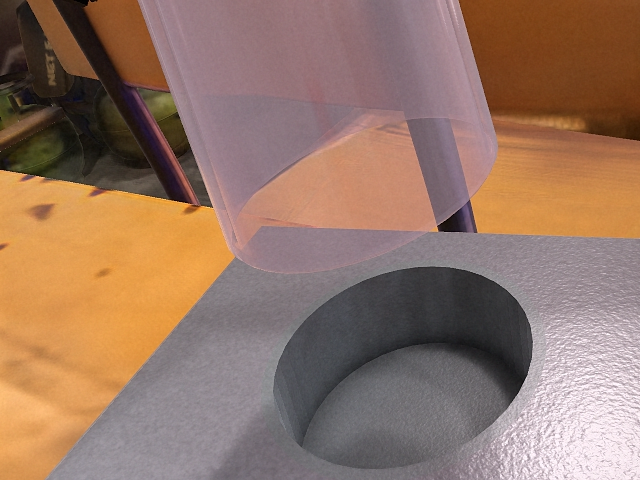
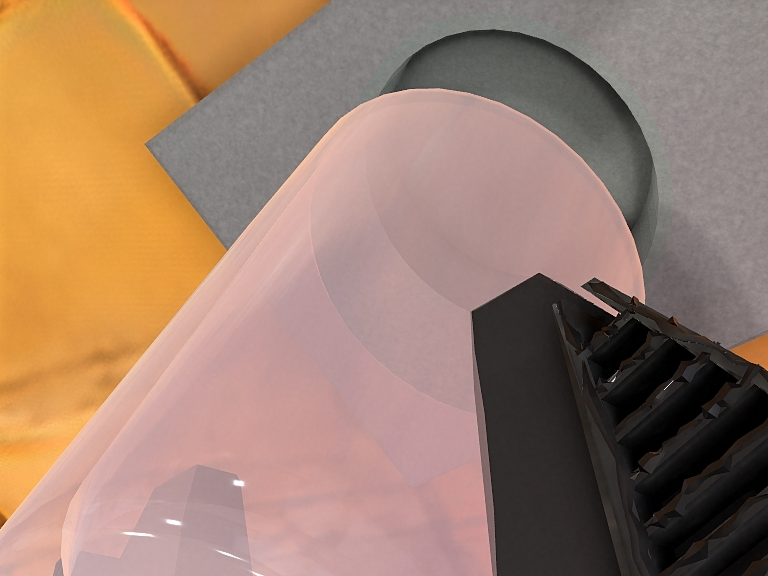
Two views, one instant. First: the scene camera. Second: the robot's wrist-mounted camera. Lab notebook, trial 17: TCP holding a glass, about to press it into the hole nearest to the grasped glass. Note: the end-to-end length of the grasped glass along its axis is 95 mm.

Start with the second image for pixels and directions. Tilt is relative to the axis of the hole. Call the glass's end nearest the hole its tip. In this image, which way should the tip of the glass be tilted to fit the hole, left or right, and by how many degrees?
Left, 3.3 degrees

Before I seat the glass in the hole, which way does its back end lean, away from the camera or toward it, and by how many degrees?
Away from the camera, by 3.8 degrees.

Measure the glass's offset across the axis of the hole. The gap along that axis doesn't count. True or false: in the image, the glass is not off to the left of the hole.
False
